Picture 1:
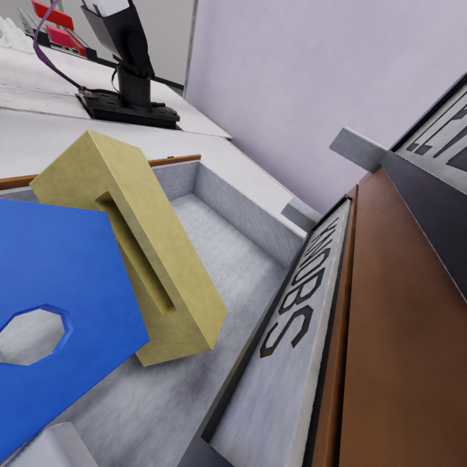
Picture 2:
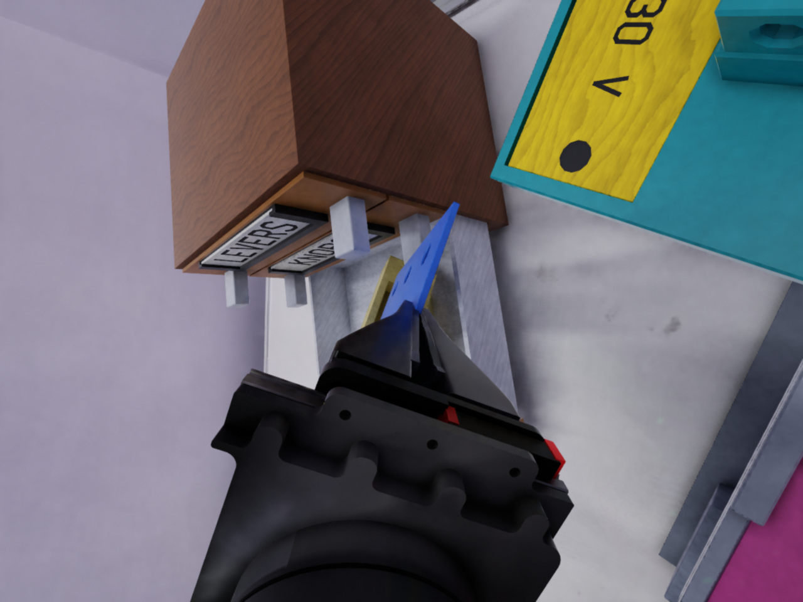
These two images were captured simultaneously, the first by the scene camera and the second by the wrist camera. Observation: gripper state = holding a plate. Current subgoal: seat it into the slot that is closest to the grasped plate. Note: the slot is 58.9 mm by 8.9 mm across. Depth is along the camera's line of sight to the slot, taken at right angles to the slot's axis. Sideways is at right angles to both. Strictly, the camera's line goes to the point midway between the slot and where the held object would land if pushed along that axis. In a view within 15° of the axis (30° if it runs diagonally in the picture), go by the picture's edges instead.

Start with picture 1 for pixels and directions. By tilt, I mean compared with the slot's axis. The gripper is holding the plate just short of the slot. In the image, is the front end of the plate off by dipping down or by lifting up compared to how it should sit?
down
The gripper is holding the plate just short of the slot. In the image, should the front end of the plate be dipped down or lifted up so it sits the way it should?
up
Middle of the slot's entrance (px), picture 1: [137, 257]
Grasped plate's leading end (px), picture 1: [125, 273]
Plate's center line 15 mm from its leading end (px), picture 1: [79, 285]
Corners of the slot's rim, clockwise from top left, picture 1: [94, 200], [108, 190], [177, 310], [162, 316]
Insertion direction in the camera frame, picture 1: [0.20, -0.22, 0.95]
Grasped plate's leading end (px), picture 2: [387, 305]
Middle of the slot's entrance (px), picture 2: [382, 313]
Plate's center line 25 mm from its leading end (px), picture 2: [392, 300]
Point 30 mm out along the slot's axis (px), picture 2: [392, 300]
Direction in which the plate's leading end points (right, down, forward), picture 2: [-0.19, 0.16, 0.97]
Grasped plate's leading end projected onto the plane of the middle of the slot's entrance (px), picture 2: [384, 309]
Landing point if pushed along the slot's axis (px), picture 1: [141, 265]
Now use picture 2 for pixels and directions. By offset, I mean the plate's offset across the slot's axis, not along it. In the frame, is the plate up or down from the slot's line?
It's up from the line in the frame.
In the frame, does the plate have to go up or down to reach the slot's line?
It has to go down in the frame.
